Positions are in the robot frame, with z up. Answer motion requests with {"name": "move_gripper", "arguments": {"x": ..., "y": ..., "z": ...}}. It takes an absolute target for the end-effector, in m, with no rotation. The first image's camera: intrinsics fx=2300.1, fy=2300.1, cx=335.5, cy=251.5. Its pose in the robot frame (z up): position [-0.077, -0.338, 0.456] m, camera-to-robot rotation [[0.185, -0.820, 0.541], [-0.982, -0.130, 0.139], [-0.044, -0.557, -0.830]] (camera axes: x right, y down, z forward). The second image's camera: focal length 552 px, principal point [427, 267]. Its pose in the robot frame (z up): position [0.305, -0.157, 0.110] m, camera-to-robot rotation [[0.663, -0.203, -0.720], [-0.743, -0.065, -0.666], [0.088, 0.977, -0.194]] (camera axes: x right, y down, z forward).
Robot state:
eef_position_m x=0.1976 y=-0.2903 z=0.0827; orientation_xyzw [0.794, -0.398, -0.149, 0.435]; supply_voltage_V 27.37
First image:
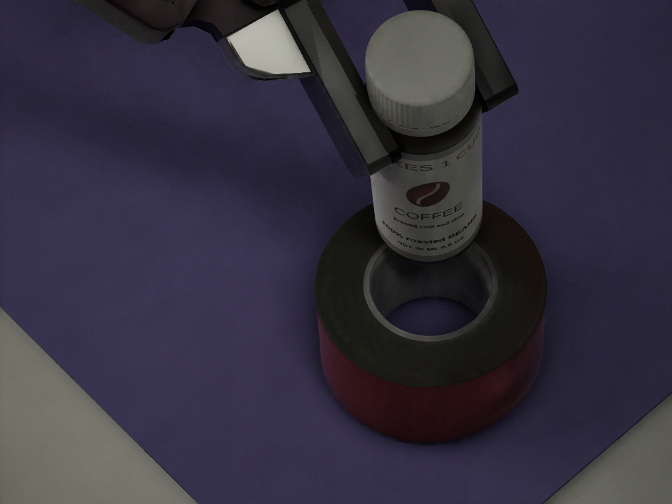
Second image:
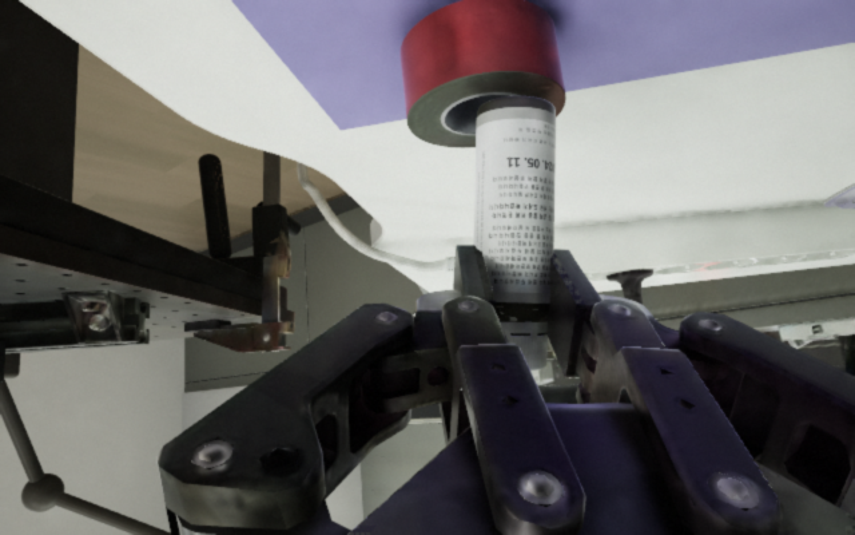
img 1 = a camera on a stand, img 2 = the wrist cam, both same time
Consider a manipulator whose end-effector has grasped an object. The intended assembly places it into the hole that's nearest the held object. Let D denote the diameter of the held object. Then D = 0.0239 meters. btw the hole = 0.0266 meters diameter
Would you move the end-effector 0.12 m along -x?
{"name": "move_gripper", "arguments": {"x": 0.0776, "y": -0.2903, "z": 0.0827}}

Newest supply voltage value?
27.37 V
